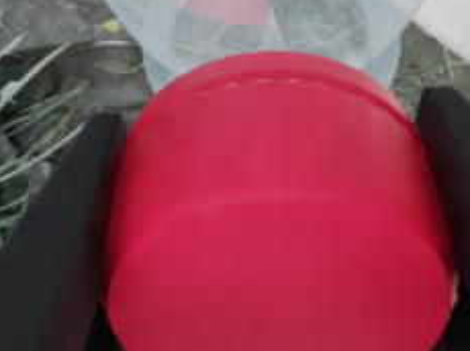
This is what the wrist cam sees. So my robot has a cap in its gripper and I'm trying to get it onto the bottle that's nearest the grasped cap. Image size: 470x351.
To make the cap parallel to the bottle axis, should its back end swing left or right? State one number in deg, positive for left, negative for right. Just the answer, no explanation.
0.4

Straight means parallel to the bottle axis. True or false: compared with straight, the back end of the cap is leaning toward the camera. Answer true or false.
true

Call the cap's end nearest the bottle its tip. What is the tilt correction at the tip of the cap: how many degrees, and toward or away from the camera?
2.3° toward the camera

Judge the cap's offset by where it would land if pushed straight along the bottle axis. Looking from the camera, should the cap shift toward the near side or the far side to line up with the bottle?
Near side

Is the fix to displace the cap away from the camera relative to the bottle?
No

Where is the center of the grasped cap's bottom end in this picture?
(270, 175)

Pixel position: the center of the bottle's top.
(274, 139)

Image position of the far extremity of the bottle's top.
(277, 216)

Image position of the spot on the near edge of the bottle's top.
(270, 45)

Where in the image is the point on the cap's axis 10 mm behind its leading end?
(274, 247)

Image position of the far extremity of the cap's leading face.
(275, 274)

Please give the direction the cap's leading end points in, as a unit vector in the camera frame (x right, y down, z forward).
[0.02, -0.58, 0.81]

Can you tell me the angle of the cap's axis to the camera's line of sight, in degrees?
42.6

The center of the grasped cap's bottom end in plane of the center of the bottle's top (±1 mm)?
no

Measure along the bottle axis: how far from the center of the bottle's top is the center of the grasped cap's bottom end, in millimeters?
4.8 mm

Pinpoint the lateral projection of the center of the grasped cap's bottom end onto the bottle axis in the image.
(275, 169)

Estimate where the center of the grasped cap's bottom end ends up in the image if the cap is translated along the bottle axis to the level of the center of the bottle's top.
(269, 145)

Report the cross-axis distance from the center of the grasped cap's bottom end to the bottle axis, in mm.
1.0
